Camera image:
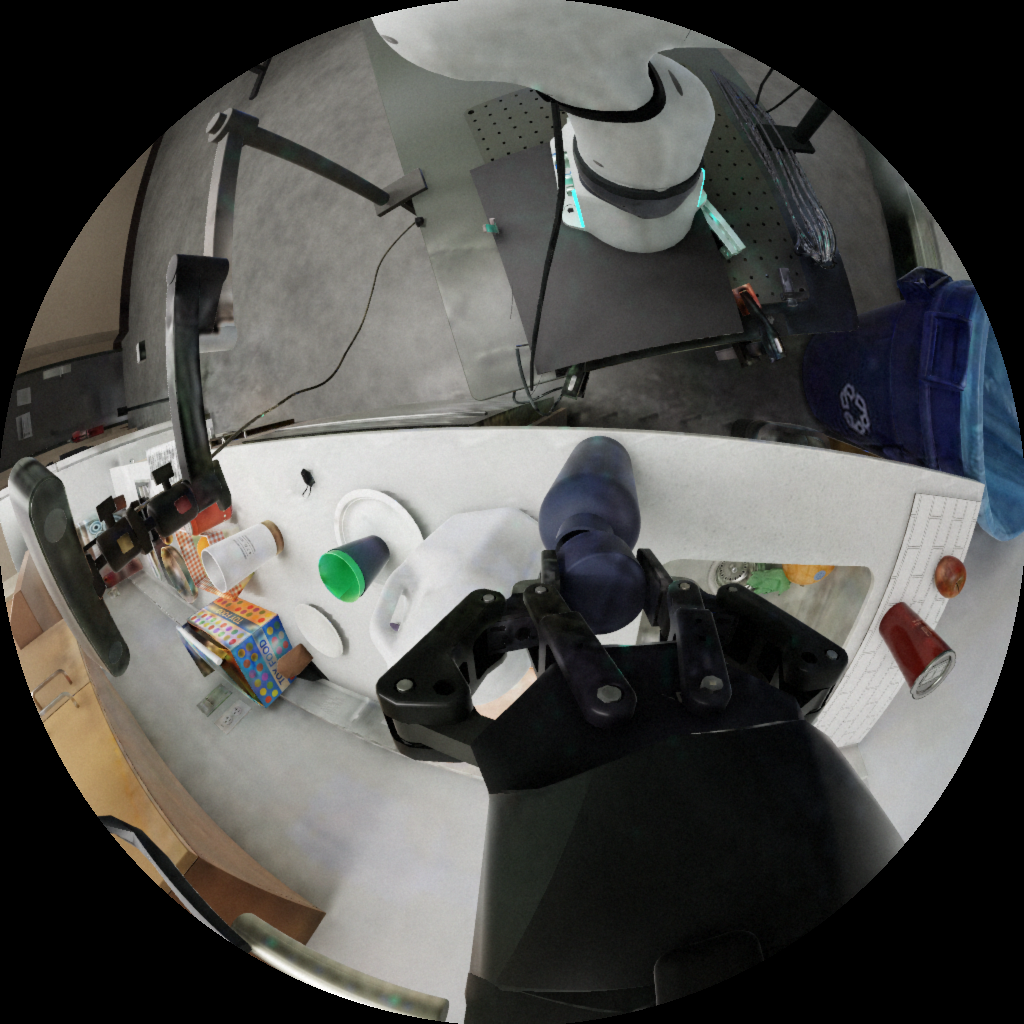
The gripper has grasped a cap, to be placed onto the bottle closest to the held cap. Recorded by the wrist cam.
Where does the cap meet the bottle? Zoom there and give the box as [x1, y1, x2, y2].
[510, 450, 680, 620]
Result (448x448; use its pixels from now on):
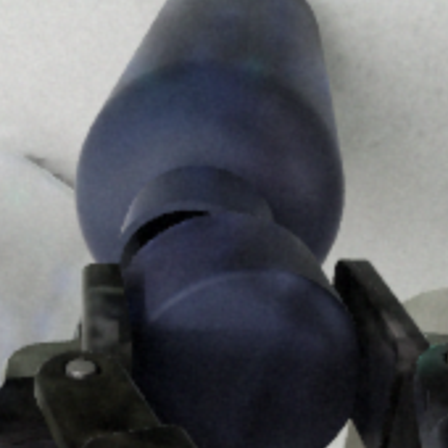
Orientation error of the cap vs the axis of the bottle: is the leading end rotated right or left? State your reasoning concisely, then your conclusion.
Leading end at (219, 315)
20 mm back along its center line: (237, 365)
If it were straight, that would be at (210, 372)
The difference has a component of 24.6 px right
At about 5.76 px/mm, that's 24.6 / 5.76 = 4.3 mm
Its rear end leans asin(4.3 / 20) = 12° that way, so its leading end points left
Answer: Left
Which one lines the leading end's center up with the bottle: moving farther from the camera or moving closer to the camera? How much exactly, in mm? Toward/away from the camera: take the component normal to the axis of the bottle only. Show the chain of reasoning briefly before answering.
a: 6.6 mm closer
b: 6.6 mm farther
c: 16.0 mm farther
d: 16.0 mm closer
Leading end at (219, 315), bottle at (191, 277)
Gap along the axis ≈ 25.0 mm
Pushed straight on, it lands at (228, 256)
Its miss has a component of 27.0 px closer to the camera
Scale that way ≈ 4.11 px/mm
Offset = 27.0 / 4.11 = 6.6 mm
Answer: b
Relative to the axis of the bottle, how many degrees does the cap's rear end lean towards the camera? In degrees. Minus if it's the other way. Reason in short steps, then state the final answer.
Leading end at (219, 315)
20 mm back along its center line: (237, 365)
If it were straight, that would be at (210, 372)
The difference has a component of 9.6 px closer to the camera
At about 4.84 px/mm, that's 9.6 / 4.84 = 2.0 mm
Its rear end leans asin(2.0 / 20) = 6° that way, so its leading end points farther from the camera
Answer: 6
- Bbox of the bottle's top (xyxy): [110, 201, 273, 348]
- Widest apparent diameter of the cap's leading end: 220 px
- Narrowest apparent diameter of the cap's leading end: 194 px
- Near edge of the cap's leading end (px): (236, 211)
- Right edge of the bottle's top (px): (273, 292)
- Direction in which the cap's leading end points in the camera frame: [0.06, -0.29, 0.96]
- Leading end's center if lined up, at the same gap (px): (178, 337)
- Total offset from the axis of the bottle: 9.7 mm
